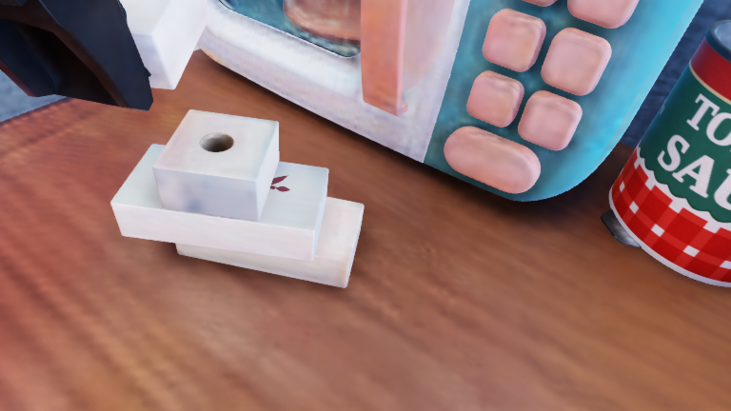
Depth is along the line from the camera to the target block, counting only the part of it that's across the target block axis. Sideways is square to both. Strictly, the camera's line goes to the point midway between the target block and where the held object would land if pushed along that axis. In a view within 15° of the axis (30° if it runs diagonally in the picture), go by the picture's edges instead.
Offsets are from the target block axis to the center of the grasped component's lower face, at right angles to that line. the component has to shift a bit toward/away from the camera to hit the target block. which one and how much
toward, 7.9 mm
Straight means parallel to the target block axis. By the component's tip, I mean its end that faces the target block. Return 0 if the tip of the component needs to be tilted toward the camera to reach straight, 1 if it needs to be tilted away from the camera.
0
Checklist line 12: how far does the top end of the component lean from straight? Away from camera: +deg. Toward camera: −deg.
-10°
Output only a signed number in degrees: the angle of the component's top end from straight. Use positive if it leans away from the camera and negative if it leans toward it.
-10
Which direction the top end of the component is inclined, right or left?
It is inclined to the left.
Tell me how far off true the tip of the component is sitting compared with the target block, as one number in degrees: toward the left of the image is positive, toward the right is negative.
-8°
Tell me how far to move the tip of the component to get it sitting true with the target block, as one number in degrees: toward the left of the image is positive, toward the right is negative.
8°
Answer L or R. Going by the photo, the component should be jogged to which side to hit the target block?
R
